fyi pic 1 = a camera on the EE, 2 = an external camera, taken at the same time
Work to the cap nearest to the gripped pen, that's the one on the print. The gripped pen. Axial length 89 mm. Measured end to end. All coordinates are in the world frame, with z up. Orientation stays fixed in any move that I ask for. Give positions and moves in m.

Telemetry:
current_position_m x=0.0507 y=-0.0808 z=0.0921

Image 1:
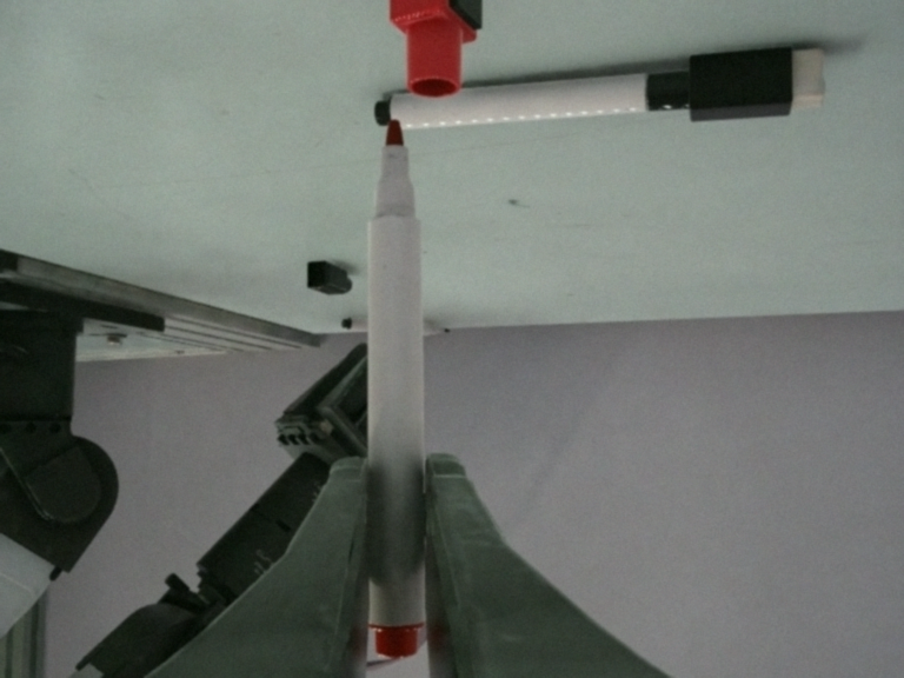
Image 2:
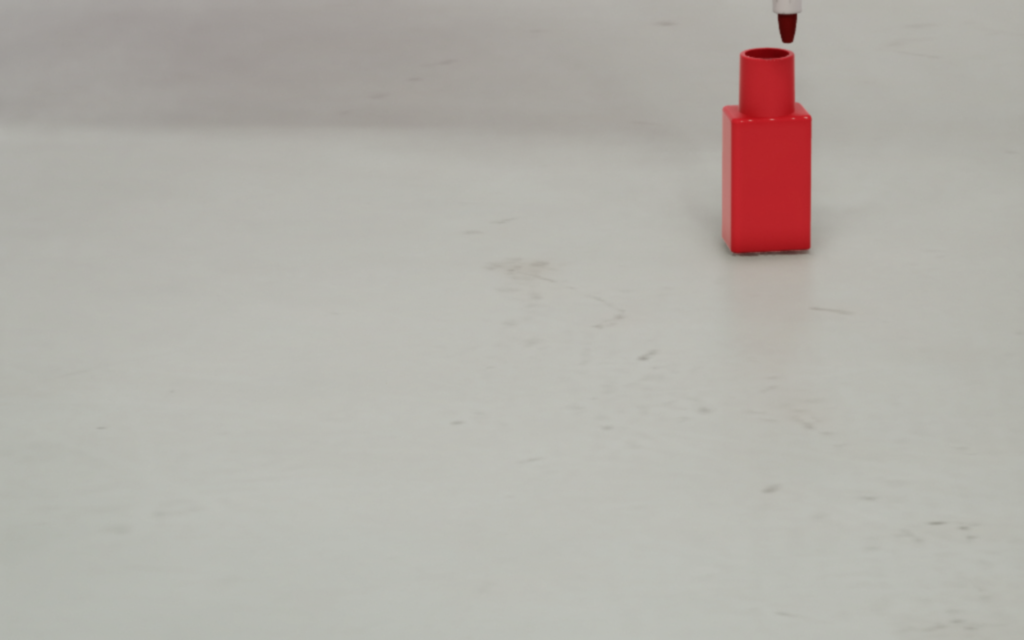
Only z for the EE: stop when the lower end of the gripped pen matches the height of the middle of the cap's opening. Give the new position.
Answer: x=0.0507 y=-0.0808 z=0.0884
